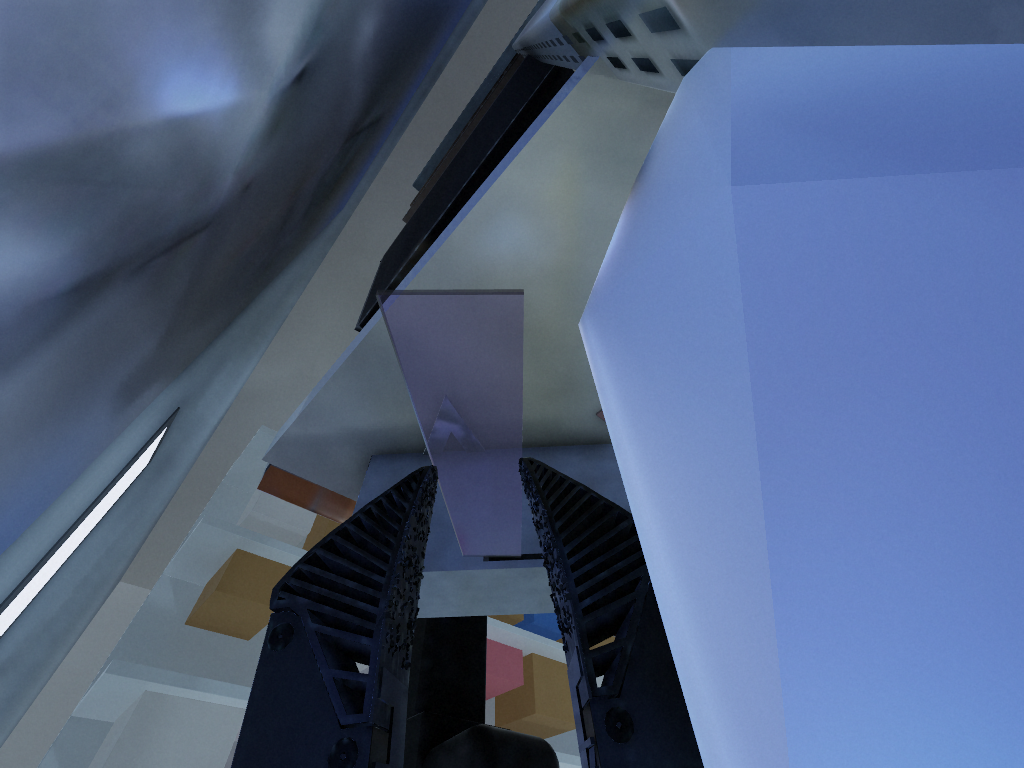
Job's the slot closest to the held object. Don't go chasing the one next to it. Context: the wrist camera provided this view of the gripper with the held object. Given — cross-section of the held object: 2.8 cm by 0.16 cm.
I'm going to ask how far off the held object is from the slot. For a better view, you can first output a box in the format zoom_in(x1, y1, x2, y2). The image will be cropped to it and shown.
zoom_in(350, 340, 610, 600)
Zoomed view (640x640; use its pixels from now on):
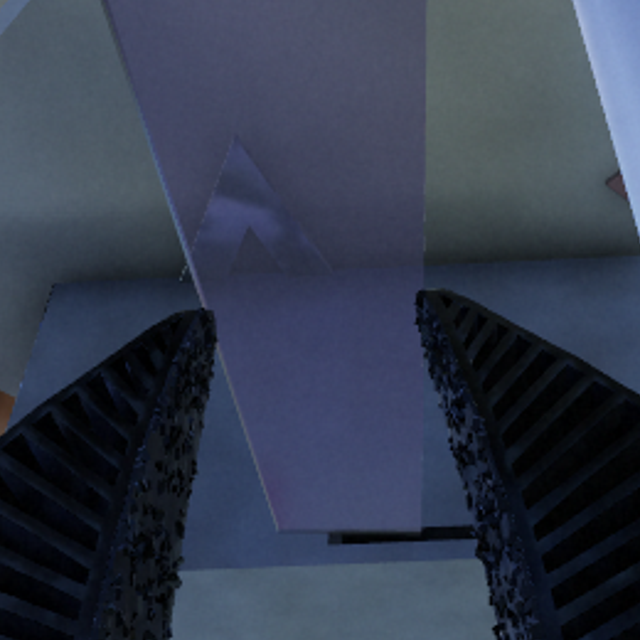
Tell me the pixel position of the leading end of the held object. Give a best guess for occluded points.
(349, 530)
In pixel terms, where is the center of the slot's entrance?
(413, 534)
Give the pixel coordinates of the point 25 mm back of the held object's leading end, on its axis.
(342, 486)
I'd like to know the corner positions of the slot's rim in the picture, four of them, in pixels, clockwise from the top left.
(340, 531), (486, 525), (487, 537), (340, 543)
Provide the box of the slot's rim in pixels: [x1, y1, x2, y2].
[340, 525, 487, 543]
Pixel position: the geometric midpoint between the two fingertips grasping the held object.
(311, 271)
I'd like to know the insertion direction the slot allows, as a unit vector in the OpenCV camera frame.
[0.05, 0.79, 0.62]
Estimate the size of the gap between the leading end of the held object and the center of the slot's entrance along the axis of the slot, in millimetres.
3.1
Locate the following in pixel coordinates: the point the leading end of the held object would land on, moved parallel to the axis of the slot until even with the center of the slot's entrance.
(351, 538)
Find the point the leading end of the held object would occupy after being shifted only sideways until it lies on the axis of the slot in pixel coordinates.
(412, 526)
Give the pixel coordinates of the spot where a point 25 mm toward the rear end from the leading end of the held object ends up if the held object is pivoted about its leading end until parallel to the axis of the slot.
(338, 456)
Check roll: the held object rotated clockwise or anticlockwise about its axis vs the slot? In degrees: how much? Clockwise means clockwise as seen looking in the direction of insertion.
2° clockwise
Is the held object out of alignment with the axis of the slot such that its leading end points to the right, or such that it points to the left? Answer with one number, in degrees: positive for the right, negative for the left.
-1
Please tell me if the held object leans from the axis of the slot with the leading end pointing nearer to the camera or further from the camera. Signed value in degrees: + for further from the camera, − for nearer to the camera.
13
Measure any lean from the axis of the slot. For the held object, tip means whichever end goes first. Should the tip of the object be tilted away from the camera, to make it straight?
No
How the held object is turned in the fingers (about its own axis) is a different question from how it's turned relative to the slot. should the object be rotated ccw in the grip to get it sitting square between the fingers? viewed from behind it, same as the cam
yes
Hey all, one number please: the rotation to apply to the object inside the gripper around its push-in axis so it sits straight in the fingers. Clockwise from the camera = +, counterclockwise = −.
-6°
